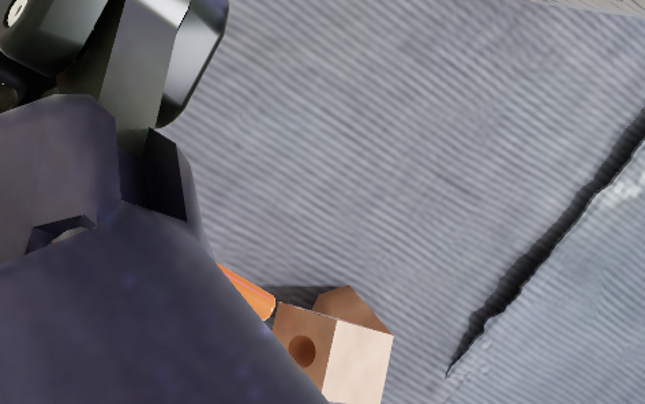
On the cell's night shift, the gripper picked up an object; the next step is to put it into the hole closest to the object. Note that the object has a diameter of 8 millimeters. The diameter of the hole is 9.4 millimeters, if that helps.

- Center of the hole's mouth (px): (301, 351)
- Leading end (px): (267, 308)
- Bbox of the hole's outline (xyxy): [288, 334, 315, 368]
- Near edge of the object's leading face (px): (274, 307)
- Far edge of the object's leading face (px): (260, 308)
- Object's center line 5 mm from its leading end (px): (253, 300)
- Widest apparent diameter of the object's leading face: 27 px
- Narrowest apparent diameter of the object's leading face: 13 px
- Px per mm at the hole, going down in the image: 3.5
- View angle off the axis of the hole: 30.4°
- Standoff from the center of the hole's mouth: 15.1 mm
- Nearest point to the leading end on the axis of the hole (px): (274, 345)
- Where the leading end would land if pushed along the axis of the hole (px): (293, 315)

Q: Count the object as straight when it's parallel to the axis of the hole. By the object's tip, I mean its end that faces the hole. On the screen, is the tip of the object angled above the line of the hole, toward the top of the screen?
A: No

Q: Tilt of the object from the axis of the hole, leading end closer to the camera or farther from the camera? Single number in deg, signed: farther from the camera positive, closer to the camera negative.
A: -26.6

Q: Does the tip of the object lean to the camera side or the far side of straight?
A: It leans to the camera side, by 26.6°.

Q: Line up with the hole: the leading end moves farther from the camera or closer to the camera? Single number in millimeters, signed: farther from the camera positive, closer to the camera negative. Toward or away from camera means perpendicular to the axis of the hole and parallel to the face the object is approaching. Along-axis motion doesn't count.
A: -4.5

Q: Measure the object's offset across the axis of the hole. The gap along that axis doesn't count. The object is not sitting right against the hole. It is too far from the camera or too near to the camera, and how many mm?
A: Too far from the camera, by 4.5 mm.

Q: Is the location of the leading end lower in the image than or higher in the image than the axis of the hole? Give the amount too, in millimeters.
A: Higher, 9.8 mm

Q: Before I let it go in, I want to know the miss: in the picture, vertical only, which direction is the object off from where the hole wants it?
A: Up
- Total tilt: 30.1°
